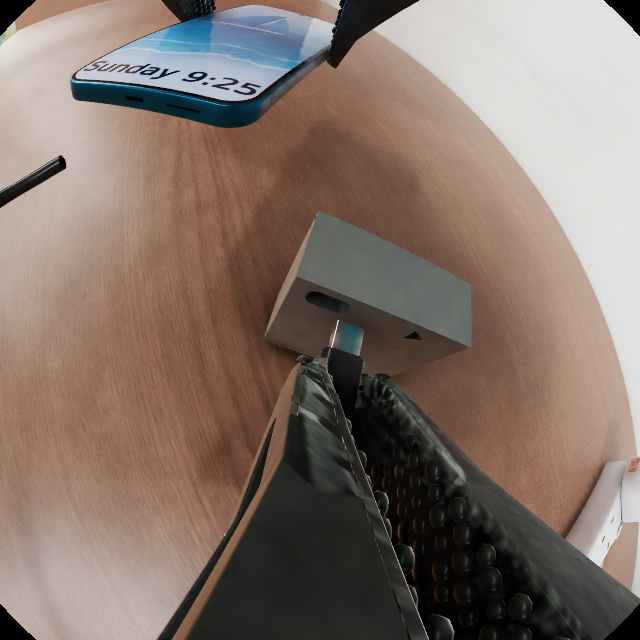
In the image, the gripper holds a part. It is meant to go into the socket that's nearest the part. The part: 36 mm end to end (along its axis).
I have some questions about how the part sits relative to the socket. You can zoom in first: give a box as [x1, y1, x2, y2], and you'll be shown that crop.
[240, 260, 410, 430]
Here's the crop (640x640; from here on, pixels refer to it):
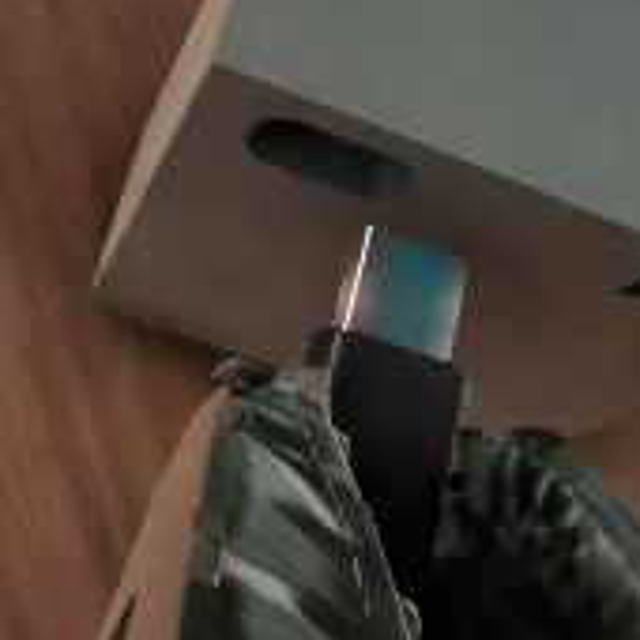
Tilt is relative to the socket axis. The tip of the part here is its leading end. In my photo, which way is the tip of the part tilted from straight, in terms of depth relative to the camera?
Toward the camera
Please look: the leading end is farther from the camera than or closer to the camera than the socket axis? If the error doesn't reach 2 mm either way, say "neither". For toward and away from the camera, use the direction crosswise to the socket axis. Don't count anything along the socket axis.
farther
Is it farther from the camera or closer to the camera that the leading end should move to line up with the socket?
closer
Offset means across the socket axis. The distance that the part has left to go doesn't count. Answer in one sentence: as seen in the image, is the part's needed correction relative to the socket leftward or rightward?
Its needed correction is leftward.
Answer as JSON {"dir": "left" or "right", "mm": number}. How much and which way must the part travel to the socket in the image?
{"dir": "left", "mm": 6.6}
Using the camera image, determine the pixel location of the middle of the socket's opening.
(332,162)
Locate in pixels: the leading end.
(413,246)
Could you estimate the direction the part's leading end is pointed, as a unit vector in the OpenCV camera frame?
[0.24, -0.89, 0.38]
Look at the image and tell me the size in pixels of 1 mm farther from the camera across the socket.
7.1
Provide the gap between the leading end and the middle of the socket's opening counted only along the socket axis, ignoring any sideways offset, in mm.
3.4
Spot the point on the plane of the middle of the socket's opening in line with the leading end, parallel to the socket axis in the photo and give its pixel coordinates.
(422,203)
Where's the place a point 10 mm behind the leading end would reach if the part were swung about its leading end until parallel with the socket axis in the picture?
(383,383)
